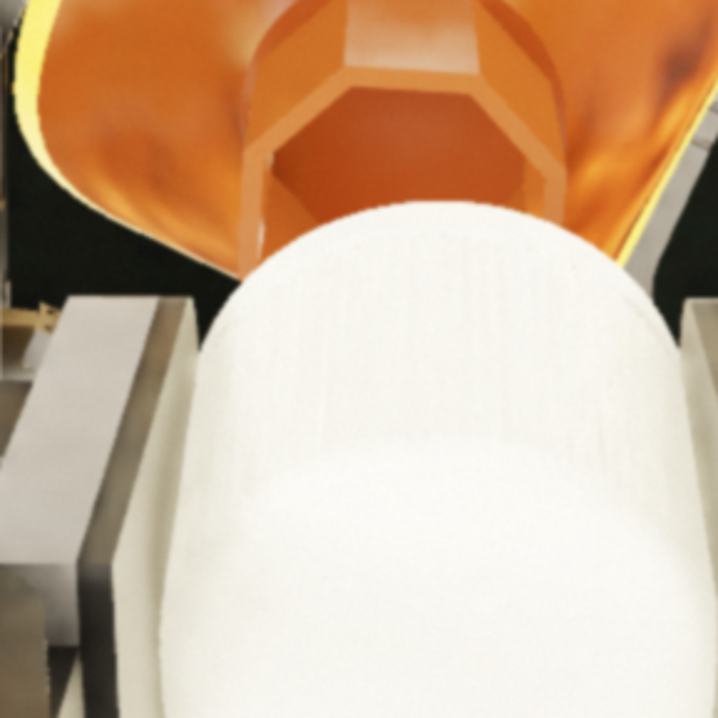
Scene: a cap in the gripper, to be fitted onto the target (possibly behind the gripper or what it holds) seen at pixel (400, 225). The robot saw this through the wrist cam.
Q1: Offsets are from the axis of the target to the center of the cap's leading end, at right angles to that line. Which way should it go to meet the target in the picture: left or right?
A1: Left
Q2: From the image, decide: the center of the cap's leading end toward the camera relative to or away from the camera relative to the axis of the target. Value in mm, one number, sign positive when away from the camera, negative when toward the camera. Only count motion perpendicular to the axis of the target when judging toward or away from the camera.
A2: 2
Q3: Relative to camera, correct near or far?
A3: Near
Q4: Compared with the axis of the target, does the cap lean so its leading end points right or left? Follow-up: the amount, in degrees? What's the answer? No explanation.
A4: 0 deg
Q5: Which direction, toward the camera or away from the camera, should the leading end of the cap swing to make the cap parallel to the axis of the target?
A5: away
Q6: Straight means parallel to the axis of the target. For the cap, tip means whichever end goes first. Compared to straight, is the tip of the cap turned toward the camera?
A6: Yes
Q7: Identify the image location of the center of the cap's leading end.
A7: (439, 420)
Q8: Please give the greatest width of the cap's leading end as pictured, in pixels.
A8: 498
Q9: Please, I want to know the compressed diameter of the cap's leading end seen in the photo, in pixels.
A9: 420
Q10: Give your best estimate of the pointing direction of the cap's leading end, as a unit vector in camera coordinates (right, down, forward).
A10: [-0.02, -0.50, 0.87]
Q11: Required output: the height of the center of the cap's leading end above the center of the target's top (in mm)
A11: 28
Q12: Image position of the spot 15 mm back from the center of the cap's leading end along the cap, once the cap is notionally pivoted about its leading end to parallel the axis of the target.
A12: (442, 530)
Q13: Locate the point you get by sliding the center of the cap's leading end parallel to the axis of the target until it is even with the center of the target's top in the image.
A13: (435, 256)
